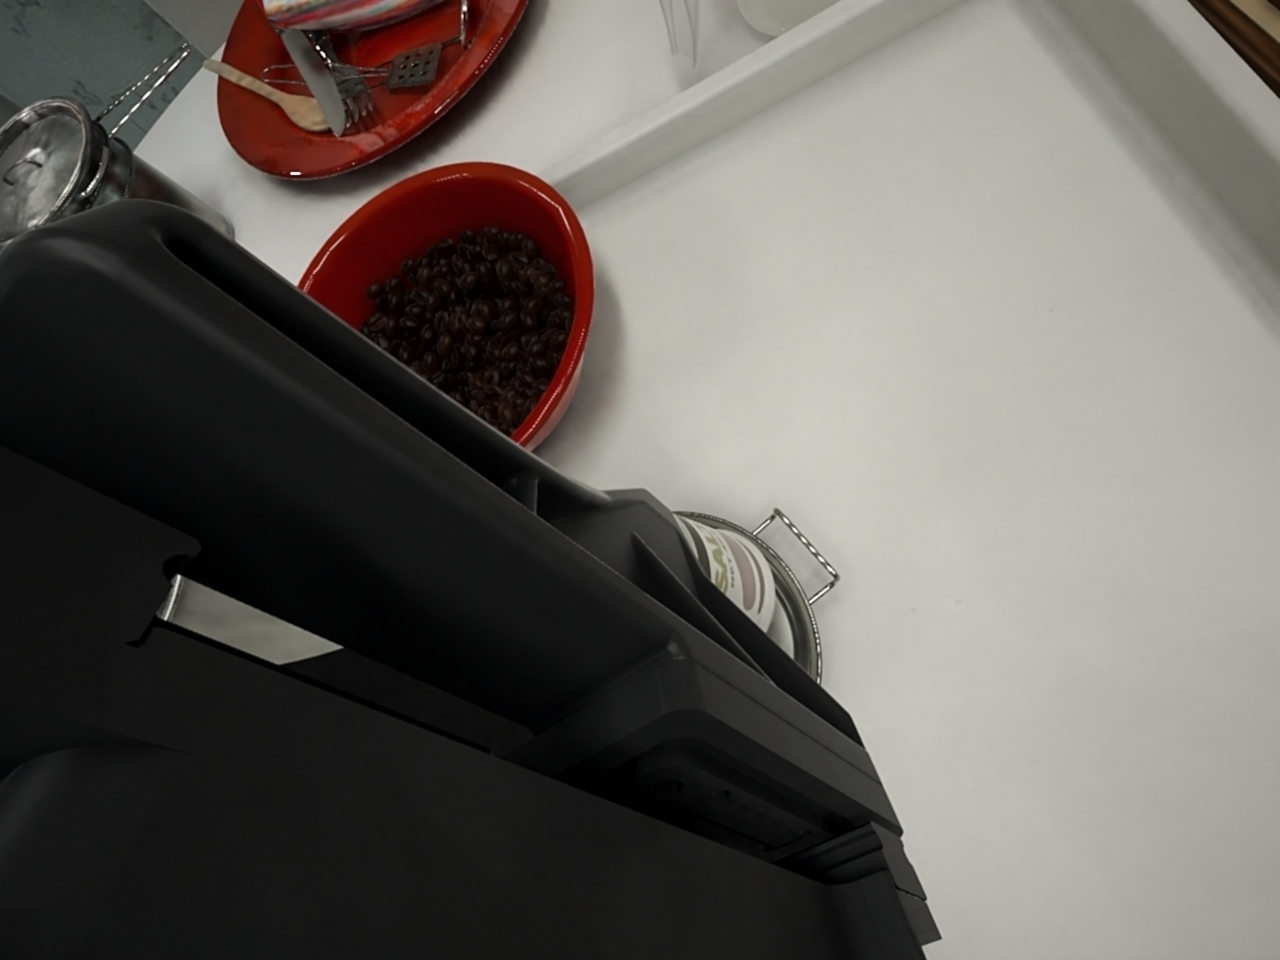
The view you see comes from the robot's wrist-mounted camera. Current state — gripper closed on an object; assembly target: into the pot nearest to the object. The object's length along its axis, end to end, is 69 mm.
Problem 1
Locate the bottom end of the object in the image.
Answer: (711, 596)
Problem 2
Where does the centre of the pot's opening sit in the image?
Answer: (672, 651)
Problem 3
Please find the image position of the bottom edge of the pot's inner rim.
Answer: (674, 804)
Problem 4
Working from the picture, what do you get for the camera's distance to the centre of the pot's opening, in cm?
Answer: 20.6 cm
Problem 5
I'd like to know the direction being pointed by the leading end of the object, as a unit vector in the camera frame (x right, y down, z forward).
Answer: [0.55, 0.29, 0.79]
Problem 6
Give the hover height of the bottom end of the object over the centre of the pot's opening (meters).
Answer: 0.0075 m
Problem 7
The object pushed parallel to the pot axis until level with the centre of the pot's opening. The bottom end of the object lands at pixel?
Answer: (715, 597)
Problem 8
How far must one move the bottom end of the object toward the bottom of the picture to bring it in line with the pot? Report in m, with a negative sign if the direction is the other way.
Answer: 0.0183
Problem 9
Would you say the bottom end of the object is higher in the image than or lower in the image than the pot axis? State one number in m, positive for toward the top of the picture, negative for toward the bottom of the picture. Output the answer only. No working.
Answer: 0.0183
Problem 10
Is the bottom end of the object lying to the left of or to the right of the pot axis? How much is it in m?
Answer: right, 0.0155 m
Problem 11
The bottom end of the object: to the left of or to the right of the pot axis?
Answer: right
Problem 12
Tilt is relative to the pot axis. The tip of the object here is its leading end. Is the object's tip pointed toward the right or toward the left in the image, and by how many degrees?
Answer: Toward the right, 15°
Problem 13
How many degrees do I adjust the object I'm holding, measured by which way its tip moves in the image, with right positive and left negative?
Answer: -15°
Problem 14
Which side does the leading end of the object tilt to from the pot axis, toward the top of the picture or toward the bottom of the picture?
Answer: down
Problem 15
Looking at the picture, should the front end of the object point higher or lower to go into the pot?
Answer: higher
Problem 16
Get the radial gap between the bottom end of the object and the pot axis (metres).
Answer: 0.0240 m
